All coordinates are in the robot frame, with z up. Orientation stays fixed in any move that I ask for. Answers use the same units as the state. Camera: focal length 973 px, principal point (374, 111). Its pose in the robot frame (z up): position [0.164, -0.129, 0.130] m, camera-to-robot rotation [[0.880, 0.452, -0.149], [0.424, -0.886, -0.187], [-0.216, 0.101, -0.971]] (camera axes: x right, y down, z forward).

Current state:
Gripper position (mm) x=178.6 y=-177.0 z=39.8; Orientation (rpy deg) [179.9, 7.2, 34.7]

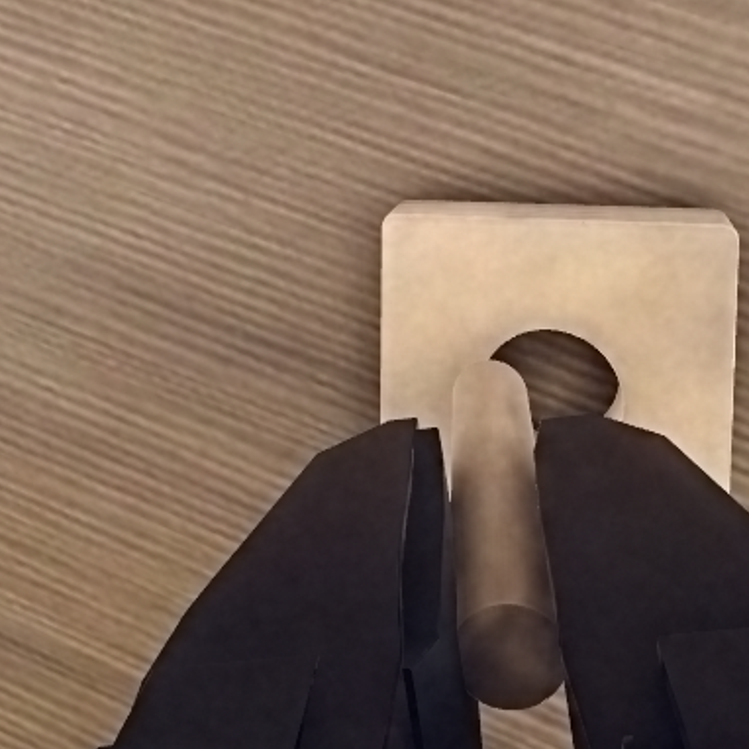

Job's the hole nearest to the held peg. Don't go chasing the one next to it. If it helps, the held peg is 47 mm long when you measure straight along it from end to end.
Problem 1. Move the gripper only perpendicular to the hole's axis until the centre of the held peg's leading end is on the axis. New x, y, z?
x=185.8 y=-175.7 z=39.8
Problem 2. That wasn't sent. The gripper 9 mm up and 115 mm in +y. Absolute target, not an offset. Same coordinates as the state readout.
x=178.6 y=-62.0 z=48.8
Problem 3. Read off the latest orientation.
[179.9, 7.2, 34.7]
